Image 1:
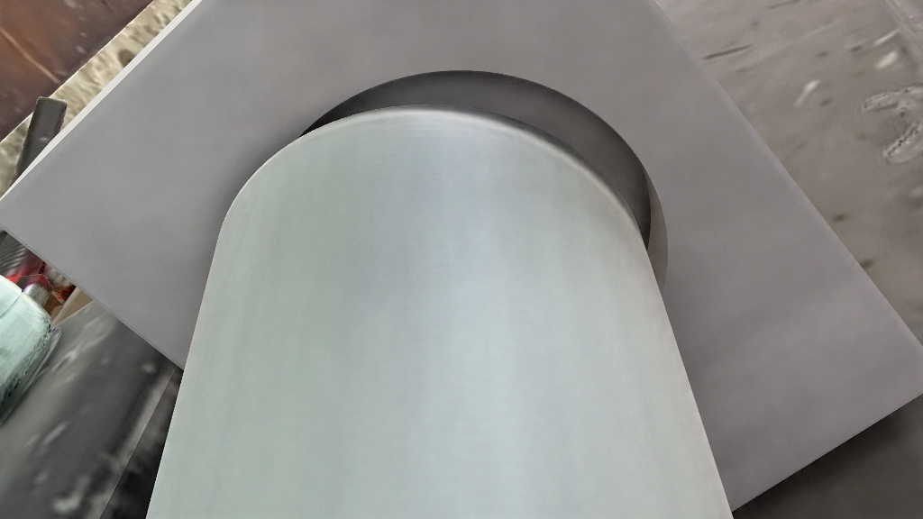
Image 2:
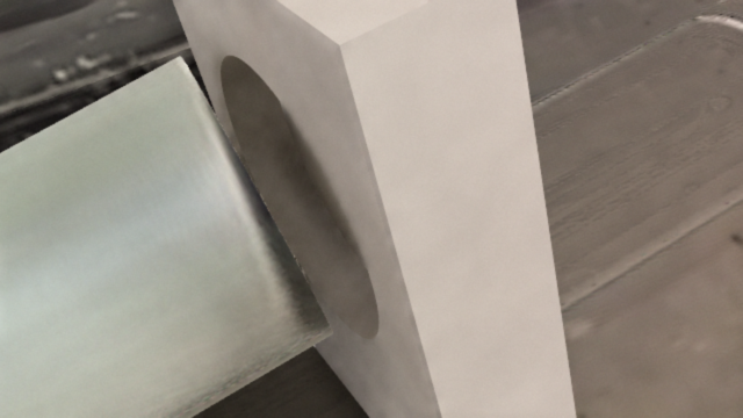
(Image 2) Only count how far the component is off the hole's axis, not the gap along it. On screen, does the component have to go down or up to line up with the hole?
Down

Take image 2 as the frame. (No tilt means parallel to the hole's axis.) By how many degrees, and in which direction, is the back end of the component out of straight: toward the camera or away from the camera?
8.5°, away from the camera

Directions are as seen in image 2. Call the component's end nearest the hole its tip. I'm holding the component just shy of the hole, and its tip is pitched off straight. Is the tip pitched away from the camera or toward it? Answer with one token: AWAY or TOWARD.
TOWARD

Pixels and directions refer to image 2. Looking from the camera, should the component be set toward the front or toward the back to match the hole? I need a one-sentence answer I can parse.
It should be set toward the front.

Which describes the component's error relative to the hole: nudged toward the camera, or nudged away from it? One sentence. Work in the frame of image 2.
It's nudged away from the camera.

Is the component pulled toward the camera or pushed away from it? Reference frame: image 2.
pushed

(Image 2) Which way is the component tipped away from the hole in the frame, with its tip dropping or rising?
rising

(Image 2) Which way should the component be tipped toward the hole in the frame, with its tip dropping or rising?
dropping
